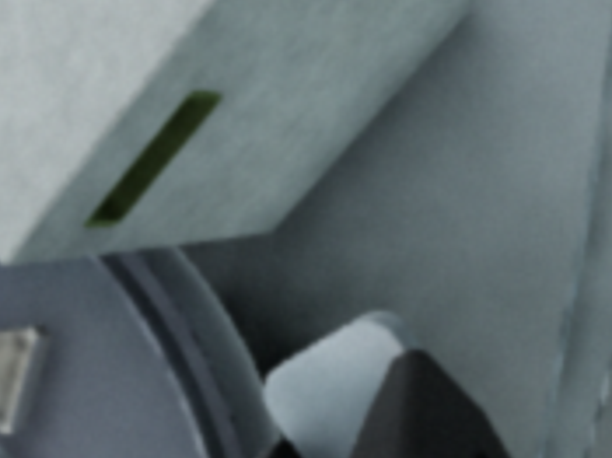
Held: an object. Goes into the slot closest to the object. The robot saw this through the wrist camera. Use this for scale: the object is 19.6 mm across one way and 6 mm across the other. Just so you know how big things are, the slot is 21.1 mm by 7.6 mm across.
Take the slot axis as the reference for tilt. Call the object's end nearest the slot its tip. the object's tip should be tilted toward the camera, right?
no
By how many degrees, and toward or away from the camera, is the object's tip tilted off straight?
10.7 degrees, toward the camera.
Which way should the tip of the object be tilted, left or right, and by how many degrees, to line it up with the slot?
Left, 10.5 degrees
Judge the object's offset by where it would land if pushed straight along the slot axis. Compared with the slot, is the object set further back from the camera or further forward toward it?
Further back
